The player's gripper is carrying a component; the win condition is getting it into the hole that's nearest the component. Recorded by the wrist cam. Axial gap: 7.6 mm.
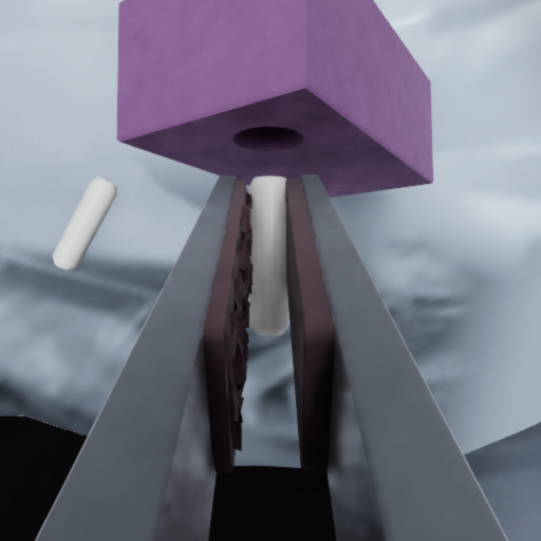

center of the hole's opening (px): (268, 139)
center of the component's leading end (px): (269, 176)
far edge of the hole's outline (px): (268, 151)
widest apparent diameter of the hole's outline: 72 px
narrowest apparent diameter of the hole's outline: 25 px
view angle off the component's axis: 82°
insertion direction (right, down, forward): [-0.01, -1.00, 0.06]
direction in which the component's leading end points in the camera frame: [0.00, -1.00, -0.05]
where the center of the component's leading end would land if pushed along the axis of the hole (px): (269, 139)
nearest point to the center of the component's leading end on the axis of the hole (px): (268, 176)
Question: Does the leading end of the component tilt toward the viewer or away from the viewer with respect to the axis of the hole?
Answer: toward
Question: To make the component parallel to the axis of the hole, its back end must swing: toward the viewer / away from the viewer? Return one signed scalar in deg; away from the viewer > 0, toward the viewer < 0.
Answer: -7
